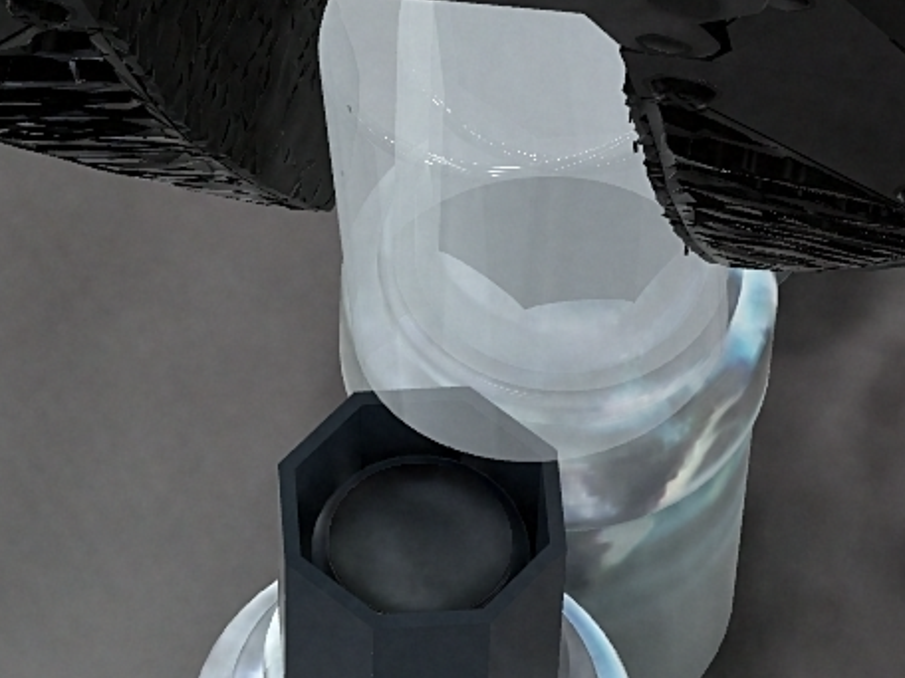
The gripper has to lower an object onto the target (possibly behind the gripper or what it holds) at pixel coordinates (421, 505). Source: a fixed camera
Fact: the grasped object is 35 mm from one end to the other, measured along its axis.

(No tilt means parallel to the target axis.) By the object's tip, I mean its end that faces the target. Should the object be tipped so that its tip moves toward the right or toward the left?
Its tip should move toward the left.
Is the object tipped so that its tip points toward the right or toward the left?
Its tip points toward the right.
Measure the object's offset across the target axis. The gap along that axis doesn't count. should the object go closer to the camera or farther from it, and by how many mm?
closer to the camera, 7 mm
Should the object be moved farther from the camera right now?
No
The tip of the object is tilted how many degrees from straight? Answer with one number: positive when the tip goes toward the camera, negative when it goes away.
+6.3°
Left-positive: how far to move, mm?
9 mm
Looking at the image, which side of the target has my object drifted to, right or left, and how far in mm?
Right, 9 mm
